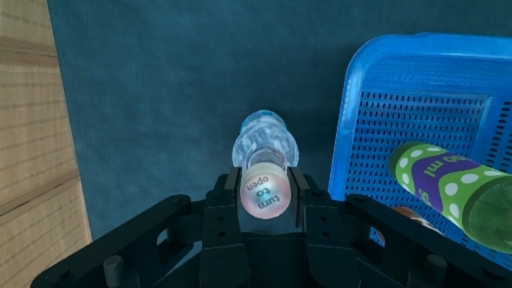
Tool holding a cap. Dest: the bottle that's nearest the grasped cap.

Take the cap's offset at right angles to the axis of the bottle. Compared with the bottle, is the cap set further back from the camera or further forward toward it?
Further forward

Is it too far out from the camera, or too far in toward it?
Too far in toward the camera, 2 mm.

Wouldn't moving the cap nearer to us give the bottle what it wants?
No

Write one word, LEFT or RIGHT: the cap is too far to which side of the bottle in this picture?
LEFT

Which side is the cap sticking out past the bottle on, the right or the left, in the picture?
left

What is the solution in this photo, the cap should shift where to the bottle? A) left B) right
B
